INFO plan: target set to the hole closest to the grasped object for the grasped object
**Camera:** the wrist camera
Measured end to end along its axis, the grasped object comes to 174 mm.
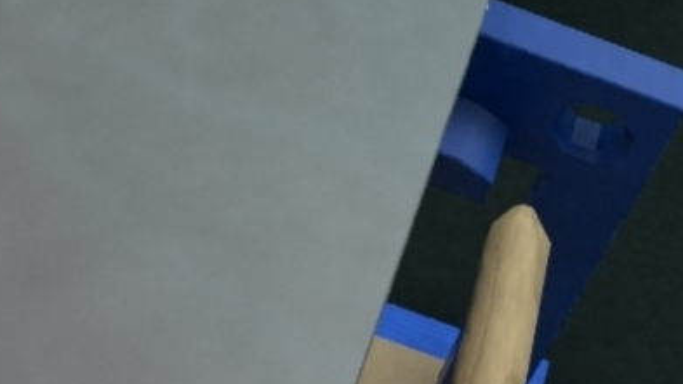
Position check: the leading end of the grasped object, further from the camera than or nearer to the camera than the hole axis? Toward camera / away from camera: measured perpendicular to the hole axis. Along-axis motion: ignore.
Nearer
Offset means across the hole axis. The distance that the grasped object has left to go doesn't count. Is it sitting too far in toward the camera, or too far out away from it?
Too far in toward the camera
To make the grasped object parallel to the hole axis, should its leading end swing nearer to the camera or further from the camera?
Nearer
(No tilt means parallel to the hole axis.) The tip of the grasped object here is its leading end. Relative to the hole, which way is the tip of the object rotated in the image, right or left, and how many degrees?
Left, 3 degrees
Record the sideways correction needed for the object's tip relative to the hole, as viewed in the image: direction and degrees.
Right, 3°
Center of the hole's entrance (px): [591, 132]
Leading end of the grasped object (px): [523, 213]
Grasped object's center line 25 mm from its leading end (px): [496, 344]
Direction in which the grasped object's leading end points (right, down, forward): [0.13, -0.51, 0.85]
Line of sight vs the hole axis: 48 deg
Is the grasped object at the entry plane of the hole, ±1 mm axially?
No
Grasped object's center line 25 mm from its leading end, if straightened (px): [479, 370]
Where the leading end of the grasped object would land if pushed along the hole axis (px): [556, 95]
